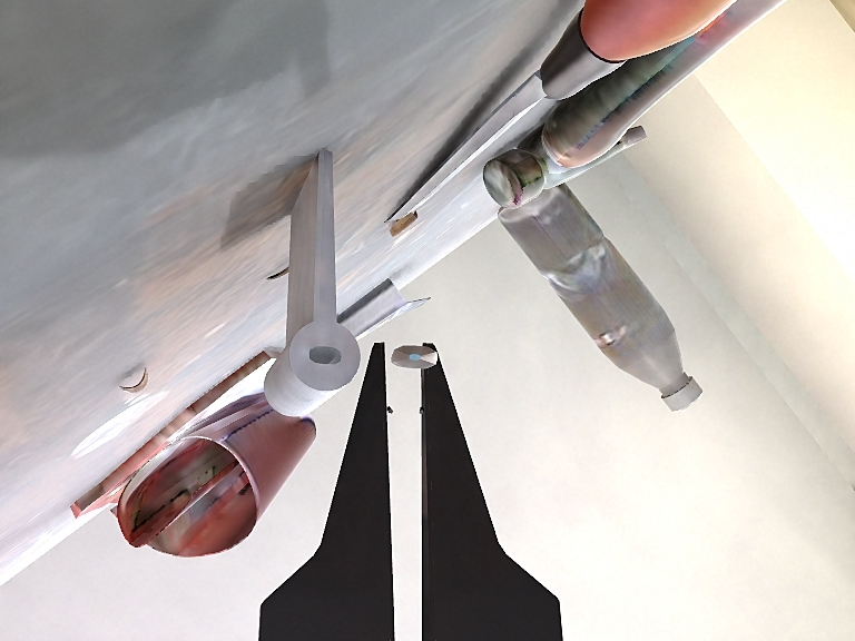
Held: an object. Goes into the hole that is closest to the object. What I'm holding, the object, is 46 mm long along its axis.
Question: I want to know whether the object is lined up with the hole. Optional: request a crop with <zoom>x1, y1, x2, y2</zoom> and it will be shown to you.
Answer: <zoom>270, 150, 580, 460</zoom>
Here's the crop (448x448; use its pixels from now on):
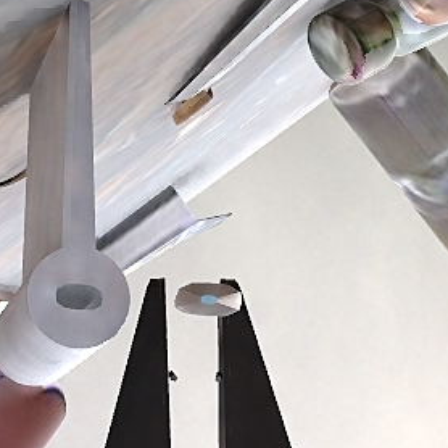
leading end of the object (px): [196, 303]
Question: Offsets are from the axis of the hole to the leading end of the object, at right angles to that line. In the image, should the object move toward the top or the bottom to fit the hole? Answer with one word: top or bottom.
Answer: top
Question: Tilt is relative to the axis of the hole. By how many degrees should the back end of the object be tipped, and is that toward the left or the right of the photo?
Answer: 15°, toward the right.
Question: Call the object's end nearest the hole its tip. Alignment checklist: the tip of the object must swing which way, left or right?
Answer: left
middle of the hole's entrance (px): [79, 296]
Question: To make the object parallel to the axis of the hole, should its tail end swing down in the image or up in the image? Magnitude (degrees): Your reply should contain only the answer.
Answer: up, 11°
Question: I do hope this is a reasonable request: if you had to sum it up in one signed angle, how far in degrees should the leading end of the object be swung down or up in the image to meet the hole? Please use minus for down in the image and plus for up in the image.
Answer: -11°
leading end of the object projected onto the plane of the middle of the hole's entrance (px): [142, 339]
